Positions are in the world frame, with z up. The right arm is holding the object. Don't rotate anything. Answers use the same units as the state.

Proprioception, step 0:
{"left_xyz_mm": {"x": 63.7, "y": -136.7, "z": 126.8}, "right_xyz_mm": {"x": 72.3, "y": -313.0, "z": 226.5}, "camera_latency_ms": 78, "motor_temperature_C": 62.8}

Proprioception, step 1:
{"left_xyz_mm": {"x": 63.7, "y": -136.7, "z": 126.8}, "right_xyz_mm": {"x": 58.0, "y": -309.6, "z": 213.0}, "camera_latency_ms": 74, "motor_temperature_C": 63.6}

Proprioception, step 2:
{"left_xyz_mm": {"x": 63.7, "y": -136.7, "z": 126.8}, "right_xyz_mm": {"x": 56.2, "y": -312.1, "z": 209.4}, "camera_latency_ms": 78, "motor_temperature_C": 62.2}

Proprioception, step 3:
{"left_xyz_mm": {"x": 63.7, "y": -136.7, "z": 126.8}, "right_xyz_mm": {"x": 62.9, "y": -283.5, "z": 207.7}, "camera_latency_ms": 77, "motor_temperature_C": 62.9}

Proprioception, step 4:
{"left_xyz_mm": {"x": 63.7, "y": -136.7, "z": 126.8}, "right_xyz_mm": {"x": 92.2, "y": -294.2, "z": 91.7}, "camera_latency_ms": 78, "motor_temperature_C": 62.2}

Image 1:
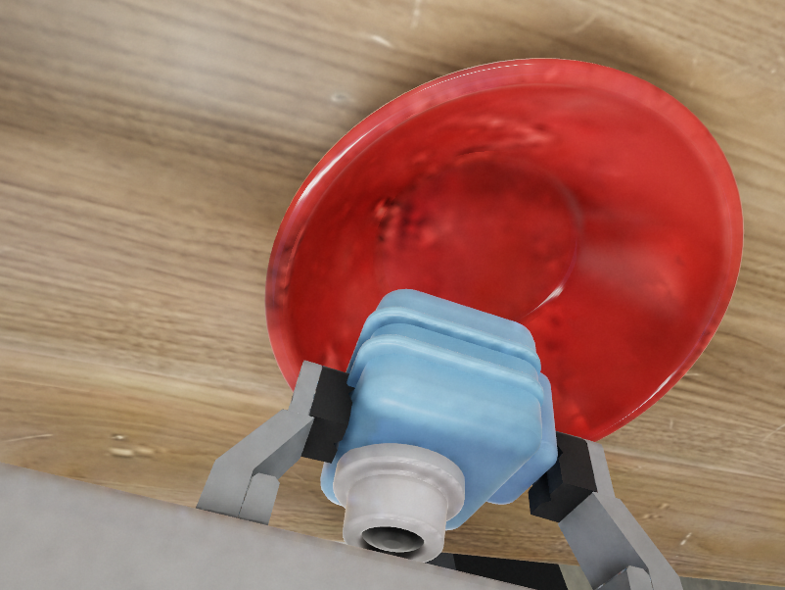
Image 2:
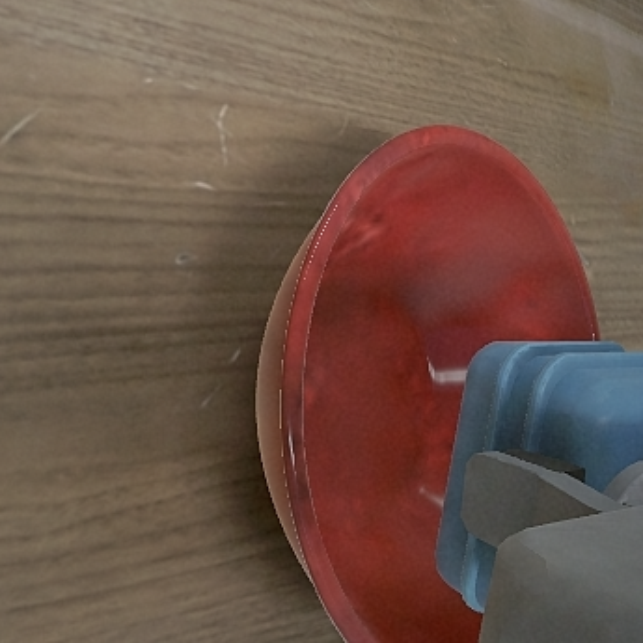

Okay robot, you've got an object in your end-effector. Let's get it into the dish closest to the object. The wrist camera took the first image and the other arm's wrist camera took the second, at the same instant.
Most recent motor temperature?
62.2 C
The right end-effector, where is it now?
{"x": 92.2, "y": -294.2, "z": 91.7}
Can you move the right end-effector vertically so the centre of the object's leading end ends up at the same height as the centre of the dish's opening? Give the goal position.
{"x": 92.2, "y": -294.2, "z": 67.9}
